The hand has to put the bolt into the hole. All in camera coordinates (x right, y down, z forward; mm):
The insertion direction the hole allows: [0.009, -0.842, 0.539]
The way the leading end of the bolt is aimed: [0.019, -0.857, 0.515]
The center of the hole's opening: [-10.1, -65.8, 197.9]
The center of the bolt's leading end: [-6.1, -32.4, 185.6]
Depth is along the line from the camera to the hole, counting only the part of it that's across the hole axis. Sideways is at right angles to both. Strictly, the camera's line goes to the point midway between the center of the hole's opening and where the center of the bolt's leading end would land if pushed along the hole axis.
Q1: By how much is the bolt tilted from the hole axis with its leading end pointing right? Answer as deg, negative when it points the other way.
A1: 0
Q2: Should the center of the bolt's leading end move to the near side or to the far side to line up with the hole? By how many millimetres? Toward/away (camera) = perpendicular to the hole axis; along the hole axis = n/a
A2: Near side, 7.4 mm
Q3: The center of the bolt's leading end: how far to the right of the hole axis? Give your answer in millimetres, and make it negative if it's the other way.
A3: 4.9
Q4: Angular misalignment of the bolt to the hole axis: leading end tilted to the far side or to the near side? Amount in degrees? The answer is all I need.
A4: Near side, 2 deg
